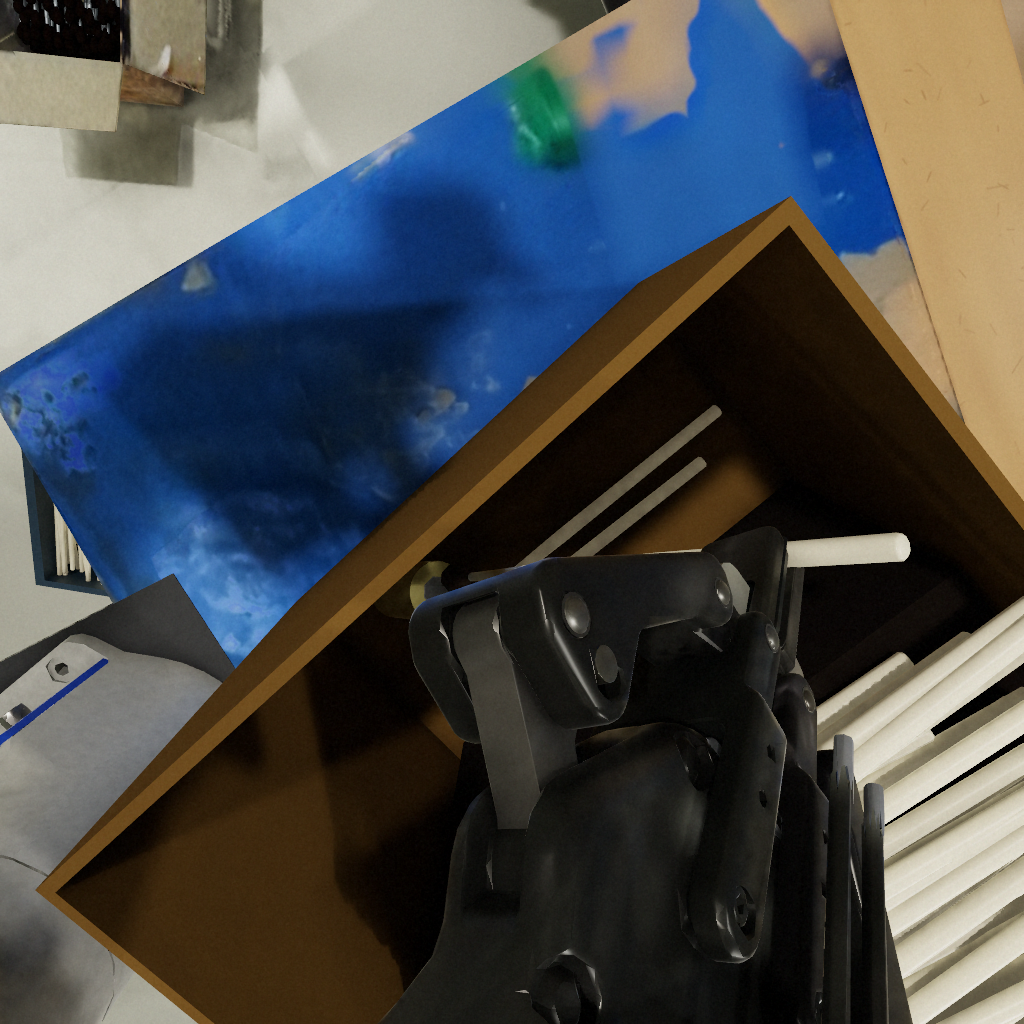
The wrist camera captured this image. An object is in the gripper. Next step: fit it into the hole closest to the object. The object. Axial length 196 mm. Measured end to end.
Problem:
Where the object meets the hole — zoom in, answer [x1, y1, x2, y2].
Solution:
[390, 520, 530, 660]
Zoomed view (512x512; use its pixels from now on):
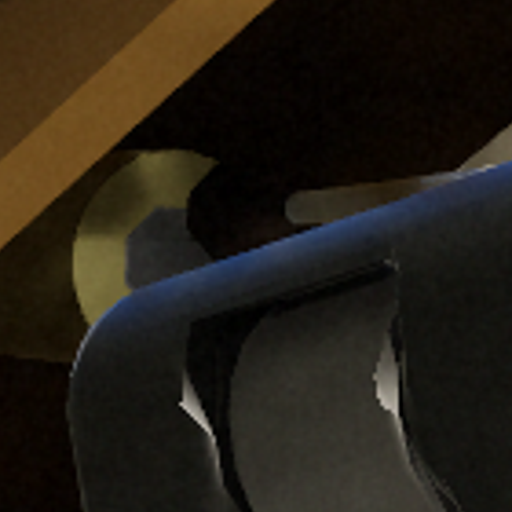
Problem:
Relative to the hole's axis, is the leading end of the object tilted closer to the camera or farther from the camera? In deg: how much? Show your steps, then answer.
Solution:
If it were straight, the object would be seen about 27° from end-on
It's seen about 30° from end-on
Its tail end leans 30 - 27 = 3° farther from the camera, so its leading end points closer to the camera
Answer: closer, 3°
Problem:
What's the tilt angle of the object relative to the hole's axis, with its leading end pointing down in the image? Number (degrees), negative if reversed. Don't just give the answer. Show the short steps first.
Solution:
Leading end at (211, 214)
30 mm back along its center line: (346, 205)
If it were straight, that would be at (332, 214)
The difference has a component of 9.9 px up in the image
At about 8.98 px/mm, that's 9.9 / 8.98 = 1.1 mm
Its tail end leans asin(1.1 / 30) = 2° that way, so its leading end points down in the image
Answer: 2
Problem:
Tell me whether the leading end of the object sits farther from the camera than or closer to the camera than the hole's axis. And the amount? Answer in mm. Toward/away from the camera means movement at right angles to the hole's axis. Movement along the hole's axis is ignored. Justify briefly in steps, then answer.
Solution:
Leading end at (211, 214), hole at (174, 261)
Gap along the axis ≈ 18.8 mm
Pushed straight in, it lands at (145, 214)
Its miss has a component of 30.8 px closer to the camera
Scale that way ≈ 7.08 px/mm
Offset = 30.8 / 7.08 = 4.4 mm
Answer: closer, 4.4 mm
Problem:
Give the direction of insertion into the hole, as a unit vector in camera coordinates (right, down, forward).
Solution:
[-0.53, 0.08, 0.84]
